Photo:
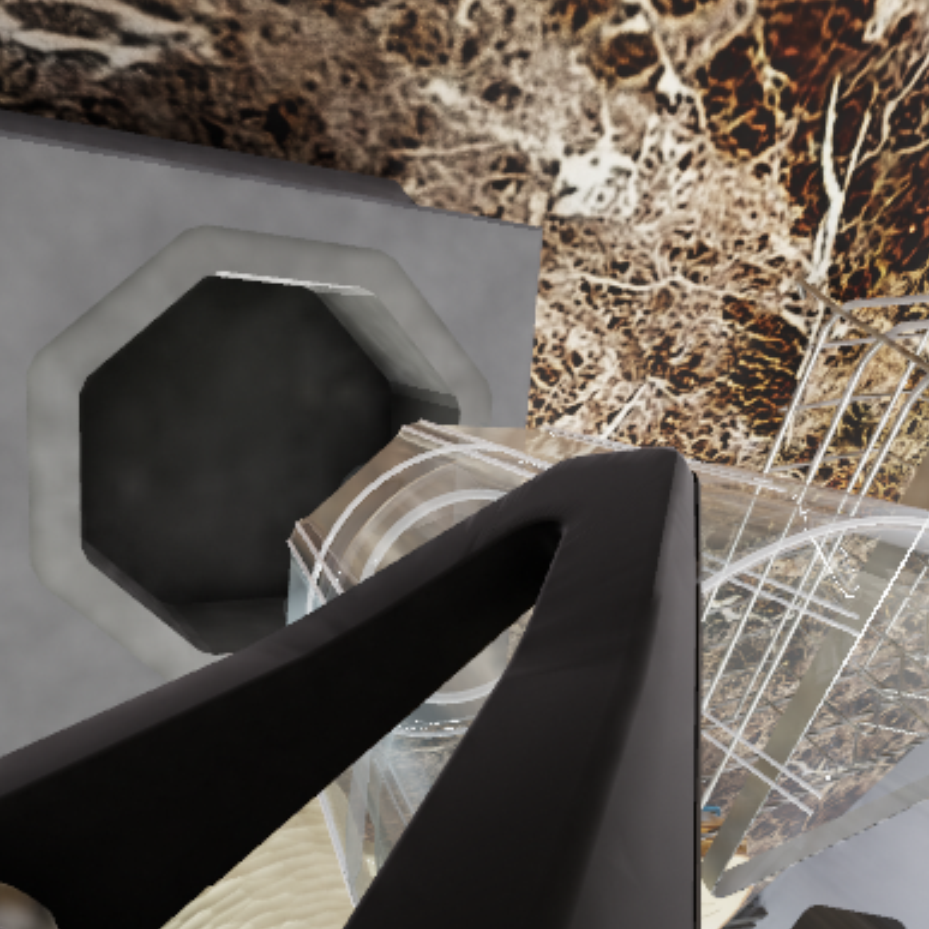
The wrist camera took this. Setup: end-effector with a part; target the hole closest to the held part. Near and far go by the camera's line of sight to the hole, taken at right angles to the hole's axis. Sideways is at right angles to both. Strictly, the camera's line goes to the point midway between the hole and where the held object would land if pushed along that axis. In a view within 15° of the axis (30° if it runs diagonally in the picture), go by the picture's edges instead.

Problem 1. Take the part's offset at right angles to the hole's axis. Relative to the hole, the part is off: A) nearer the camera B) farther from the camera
B
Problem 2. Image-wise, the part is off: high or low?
Low
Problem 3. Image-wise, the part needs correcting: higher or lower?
Higher
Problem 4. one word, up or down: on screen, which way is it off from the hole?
down
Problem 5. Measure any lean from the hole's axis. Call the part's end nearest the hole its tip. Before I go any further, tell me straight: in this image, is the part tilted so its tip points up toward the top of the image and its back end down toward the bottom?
Yes
